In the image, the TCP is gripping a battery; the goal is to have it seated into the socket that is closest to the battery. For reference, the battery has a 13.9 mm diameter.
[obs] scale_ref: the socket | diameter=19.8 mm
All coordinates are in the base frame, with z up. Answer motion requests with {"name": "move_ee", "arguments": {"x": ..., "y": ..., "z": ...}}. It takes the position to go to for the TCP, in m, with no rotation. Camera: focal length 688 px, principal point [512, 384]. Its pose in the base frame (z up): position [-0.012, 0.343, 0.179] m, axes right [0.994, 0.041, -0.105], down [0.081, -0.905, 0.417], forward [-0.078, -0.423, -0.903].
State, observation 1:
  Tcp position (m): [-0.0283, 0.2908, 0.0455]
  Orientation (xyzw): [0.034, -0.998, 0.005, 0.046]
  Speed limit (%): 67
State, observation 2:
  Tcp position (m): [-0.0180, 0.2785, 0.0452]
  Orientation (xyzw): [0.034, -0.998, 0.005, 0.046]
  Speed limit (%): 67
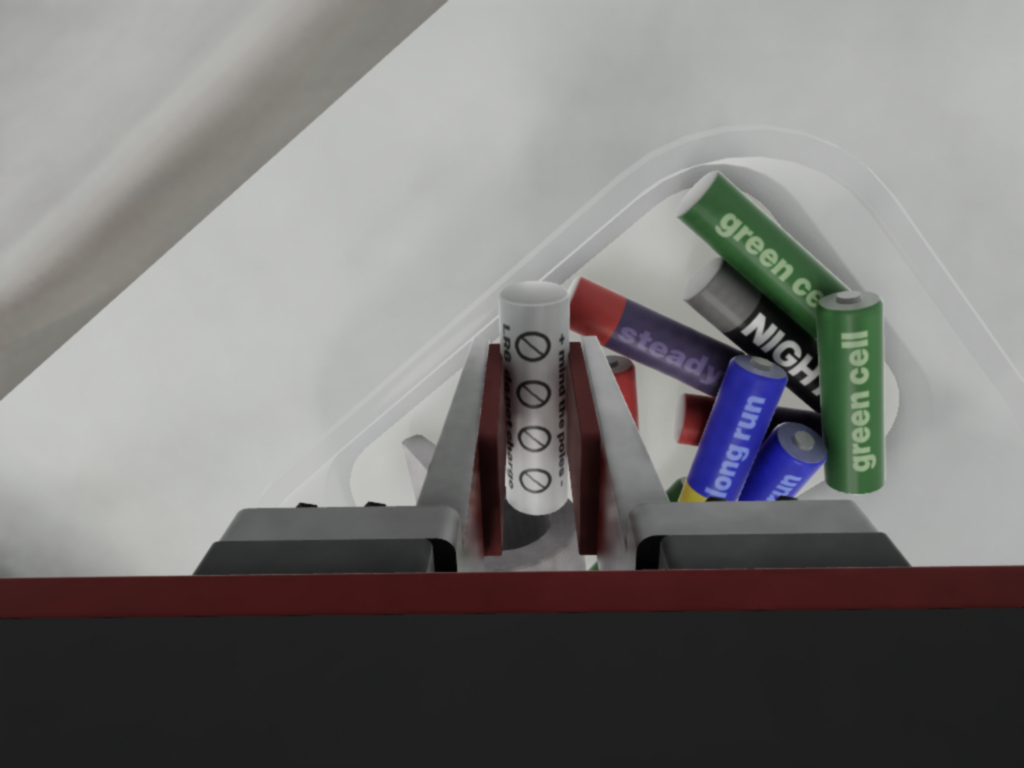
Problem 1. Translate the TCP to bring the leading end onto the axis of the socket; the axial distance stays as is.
{"name": "move_ee", "arguments": {"x": -0.0251, "y": 0.2771, "z": 0.0457}}

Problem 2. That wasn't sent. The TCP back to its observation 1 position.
{"name": "move_ee", "arguments": {"x": -0.0283, "y": 0.2908, "z": 0.0455}}

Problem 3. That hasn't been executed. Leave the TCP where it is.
{"name": "move_ee", "arguments": {"x": -0.0180, "y": 0.2785, "z": 0.0452}}

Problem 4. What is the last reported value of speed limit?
67%
